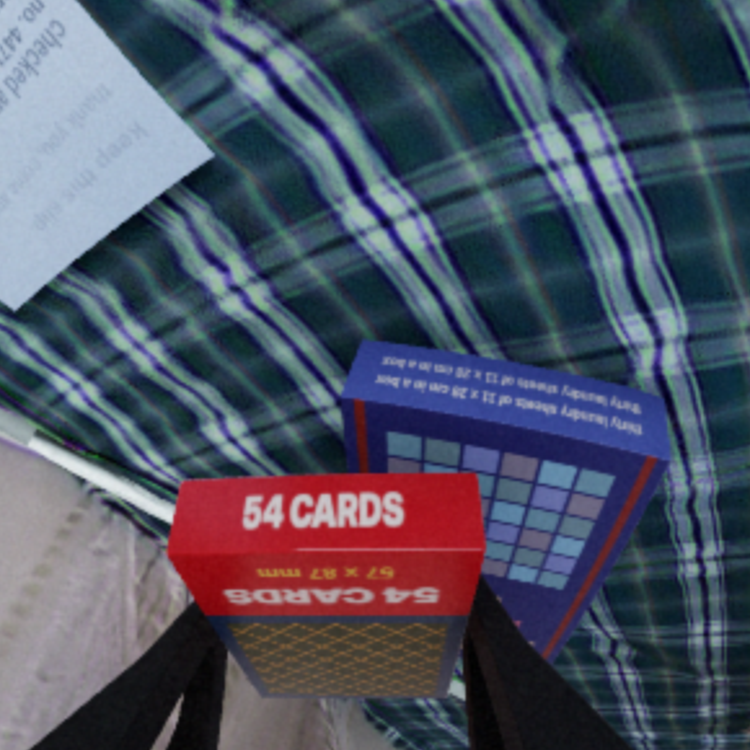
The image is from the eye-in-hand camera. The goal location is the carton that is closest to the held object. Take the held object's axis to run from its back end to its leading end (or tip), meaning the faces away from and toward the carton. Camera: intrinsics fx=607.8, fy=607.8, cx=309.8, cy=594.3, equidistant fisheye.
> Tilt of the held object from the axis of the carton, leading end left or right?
left

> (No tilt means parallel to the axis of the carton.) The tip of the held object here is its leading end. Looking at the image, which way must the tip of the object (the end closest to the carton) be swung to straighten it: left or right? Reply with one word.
right

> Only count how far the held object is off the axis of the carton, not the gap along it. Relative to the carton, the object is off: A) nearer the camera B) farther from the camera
A

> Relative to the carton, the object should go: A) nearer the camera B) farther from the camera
B

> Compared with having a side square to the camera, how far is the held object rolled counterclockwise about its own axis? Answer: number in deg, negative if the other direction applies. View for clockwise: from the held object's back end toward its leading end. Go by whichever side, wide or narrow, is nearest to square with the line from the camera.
5

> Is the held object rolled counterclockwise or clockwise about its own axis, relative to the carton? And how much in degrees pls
0°

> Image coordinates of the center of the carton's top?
(474, 576)

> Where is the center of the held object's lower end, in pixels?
(343, 581)

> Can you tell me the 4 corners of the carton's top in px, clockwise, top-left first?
(337, 395), (674, 461), (544, 678), (361, 637)

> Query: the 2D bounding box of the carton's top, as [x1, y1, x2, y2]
[337, 395, 674, 678]

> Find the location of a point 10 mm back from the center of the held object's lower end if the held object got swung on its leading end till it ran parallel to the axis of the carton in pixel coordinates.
(332, 615)

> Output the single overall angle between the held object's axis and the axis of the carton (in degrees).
14
